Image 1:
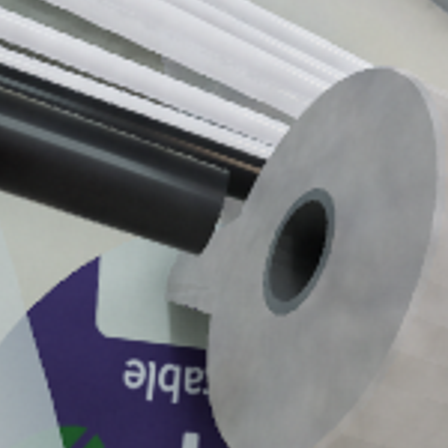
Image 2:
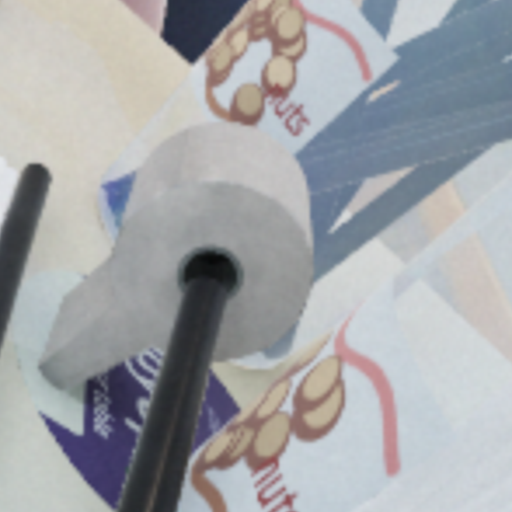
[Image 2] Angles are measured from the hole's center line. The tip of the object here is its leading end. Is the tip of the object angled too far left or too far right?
Too far right
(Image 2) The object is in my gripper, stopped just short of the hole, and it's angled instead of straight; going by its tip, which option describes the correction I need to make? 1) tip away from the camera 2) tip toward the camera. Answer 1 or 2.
1
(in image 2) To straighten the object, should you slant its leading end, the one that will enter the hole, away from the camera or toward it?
away
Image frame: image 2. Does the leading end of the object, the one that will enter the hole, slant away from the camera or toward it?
toward
